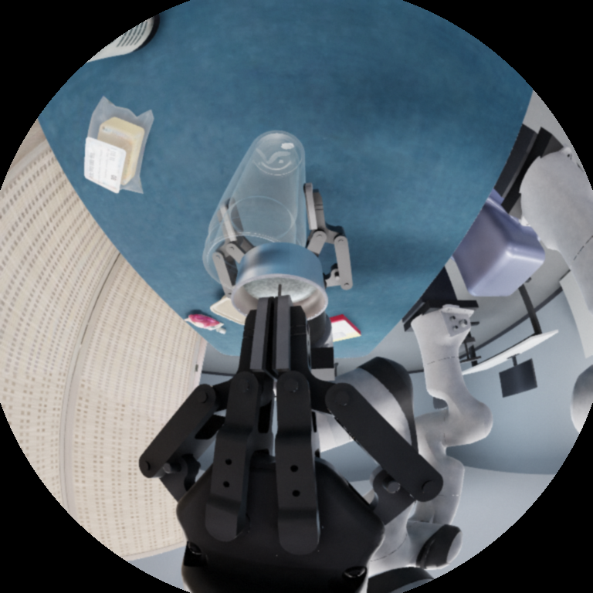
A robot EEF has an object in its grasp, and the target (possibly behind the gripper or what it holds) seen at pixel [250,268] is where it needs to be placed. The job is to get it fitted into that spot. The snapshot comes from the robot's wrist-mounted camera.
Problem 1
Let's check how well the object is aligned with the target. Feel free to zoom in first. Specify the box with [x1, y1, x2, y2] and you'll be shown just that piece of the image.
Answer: [140, 110, 410, 380]
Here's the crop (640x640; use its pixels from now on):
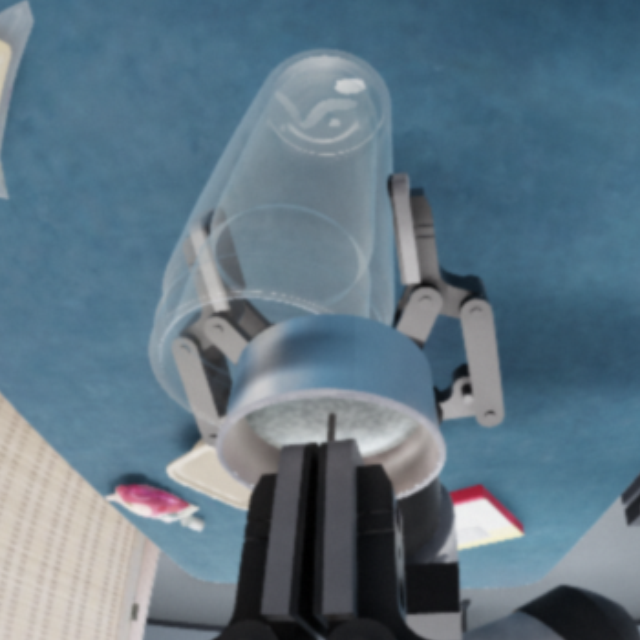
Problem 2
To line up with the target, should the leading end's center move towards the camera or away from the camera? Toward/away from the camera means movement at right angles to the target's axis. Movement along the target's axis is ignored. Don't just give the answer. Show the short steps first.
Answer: Leading end at (333, 383), target at (262, 375)
Gap along the axis ≈ 4.9 mm
Pushed straight in, it lands at (334, 367)
Its miss has a component of 17.3 px towards the camera
Scale that way ≈ 2.44 px/mm
Offset = 17.3 / 2.44 = 7.1 mm
Final answer: Away
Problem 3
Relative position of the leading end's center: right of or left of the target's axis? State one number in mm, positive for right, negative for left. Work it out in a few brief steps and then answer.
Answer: Leading end at (333, 383), target at (262, 375)
Gap along the axis ≈ 4.9 mm
Pushed straight in, it lands at (334, 367)
Its miss has a component of 70.3 px right
Scale that way ≈ 3.95 px/mm
Offset = 70.3 / 3.95 = 17.8 mm
Final answer: +17.8
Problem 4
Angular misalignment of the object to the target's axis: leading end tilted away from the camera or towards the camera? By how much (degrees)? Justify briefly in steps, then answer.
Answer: Leading end at (333, 383)
10 mm back along its center line: (332, 417)
If it were straight, that would be at (330, 417)
The difference has a component of 0.3 px towards the camera
At about 2.39 px/mm, that's 0.3 / 2.39 = 0.1 mm
Its back end leans asin(0.1 / 10) = 1° that way, so its leading end points away from the camera
Final answer: Away, 1°
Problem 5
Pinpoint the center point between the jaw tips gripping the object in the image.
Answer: (328, 492)
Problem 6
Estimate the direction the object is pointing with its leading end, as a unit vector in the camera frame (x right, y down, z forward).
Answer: [-0.01, -0.86, 0.52]
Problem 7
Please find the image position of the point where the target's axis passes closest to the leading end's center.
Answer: (260, 391)
